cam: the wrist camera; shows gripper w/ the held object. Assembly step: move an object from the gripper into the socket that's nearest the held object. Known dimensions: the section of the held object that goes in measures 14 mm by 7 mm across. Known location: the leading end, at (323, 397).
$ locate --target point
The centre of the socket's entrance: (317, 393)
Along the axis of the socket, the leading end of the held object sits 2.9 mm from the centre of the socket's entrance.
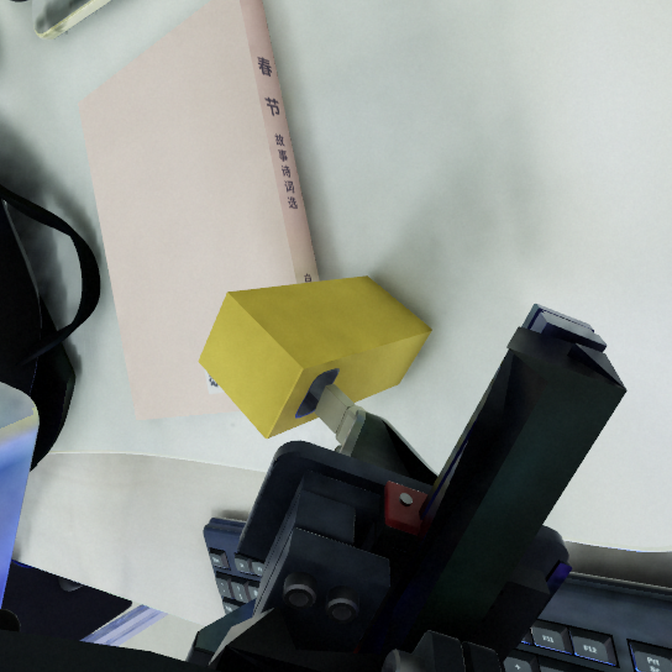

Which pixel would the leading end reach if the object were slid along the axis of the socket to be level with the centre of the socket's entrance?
(318, 392)
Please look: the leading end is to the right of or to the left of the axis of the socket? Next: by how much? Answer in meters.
0.0005 m right
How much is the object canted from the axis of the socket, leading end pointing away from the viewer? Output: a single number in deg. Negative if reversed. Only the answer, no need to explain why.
8
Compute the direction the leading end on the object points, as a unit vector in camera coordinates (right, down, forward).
[-0.65, -0.50, 0.57]
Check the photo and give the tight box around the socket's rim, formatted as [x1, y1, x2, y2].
[294, 368, 340, 418]
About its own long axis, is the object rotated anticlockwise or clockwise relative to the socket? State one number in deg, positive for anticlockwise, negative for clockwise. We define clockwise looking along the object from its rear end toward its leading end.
0
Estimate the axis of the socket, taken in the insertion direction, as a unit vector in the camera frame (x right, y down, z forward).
[-0.68, -0.57, 0.45]
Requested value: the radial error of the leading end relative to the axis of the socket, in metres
0.0005
